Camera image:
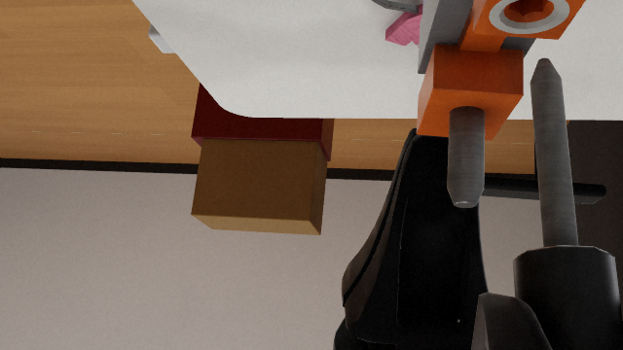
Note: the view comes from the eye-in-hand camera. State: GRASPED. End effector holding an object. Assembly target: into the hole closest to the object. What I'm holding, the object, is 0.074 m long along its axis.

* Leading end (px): (543, 59)
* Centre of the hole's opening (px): (528, 14)
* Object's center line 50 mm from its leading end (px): (566, 309)
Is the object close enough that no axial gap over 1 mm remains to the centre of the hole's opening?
No
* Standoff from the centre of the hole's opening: 6.3 mm
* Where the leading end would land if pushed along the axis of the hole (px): (543, 32)
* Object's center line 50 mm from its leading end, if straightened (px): (547, 308)
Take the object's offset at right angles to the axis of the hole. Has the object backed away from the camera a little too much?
Yes
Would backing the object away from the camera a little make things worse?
Yes
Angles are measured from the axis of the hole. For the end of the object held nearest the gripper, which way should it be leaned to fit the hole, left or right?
left
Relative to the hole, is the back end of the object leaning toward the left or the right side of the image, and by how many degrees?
Toward the right side, 3.7 degrees
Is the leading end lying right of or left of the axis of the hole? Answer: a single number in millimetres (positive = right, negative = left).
2.7
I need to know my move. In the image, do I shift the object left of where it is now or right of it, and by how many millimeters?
Left of it, 2.7 mm
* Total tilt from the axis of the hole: 3.7°
